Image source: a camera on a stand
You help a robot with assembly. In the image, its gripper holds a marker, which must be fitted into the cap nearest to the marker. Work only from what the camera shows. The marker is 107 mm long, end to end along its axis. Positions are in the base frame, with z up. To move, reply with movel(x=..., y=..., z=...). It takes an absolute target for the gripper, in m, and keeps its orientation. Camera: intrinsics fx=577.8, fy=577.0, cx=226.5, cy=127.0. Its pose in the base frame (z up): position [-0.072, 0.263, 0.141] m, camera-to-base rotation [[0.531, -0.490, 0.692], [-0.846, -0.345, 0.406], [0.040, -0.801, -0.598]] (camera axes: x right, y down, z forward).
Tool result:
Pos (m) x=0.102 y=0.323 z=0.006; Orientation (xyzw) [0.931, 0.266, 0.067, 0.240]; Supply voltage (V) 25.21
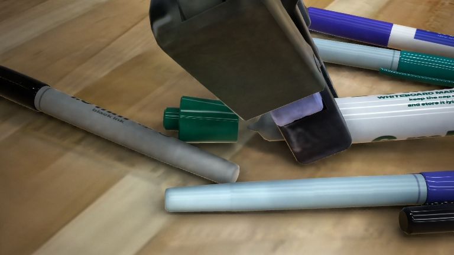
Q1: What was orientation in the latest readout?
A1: [0.931, 0.266, 0.067, 0.240]
